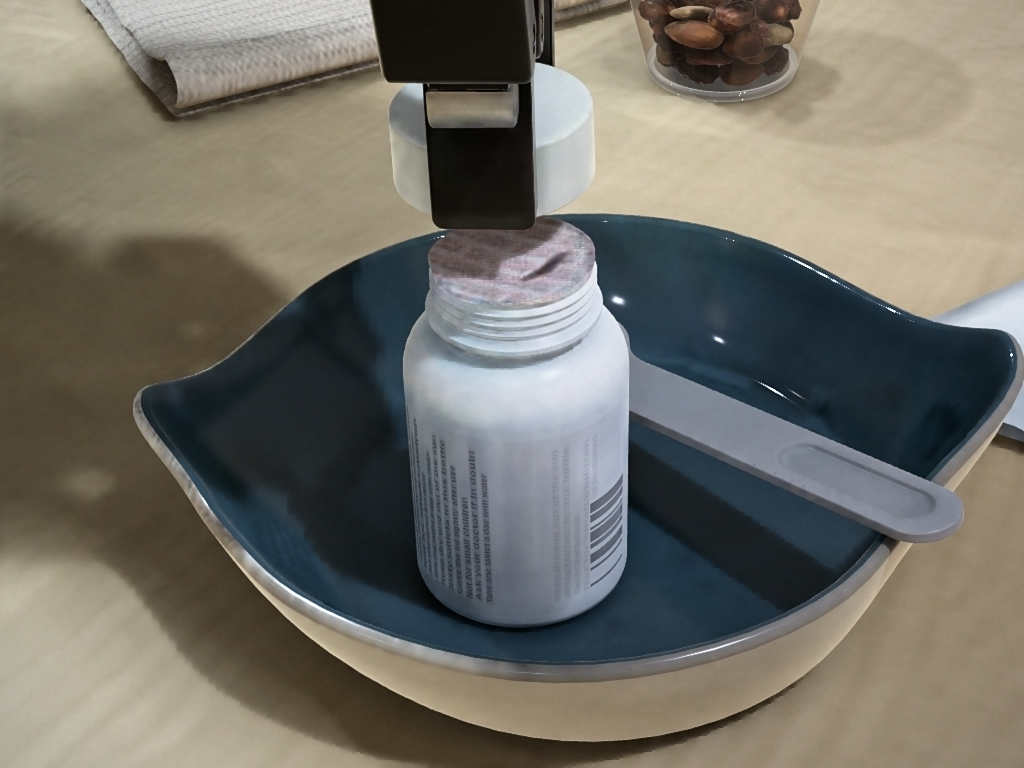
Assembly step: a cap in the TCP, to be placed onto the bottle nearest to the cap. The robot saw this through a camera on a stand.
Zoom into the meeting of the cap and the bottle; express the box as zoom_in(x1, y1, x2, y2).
zoom_in(300, 40, 650, 390)
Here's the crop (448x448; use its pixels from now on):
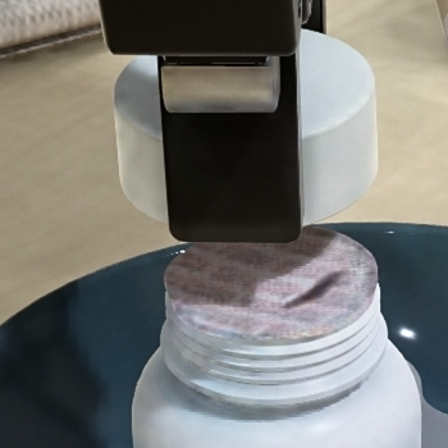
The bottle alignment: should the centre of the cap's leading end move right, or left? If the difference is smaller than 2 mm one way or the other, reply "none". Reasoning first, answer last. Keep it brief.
Lower end at [248, 169], bottle at [270, 277]
Gap along the axis ≈ 11.7 mm
Pushed straight on, it lands at [251, 228]
Its miss has a component of 16.9 px left
Scale that way ≈ 5.85 px/mm
Offset = 16.9 / 5.85 = 2.9 mm
So: Right
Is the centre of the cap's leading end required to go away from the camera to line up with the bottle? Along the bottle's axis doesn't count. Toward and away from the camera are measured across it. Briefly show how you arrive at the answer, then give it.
Lower end at [248, 169], bottle at [270, 277]
Gap along the axis ≈ 11.7 mm
Pushed straight on, it lands at [251, 228]
Its miss has a component of 49.5 px away from the camera
Scale that way ≈ 3.08 px/mm
Offset = 49.5 / 3.08 = 16.1 mm
So: No
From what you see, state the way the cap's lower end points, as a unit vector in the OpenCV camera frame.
[0.05, 0.81, 0.59]
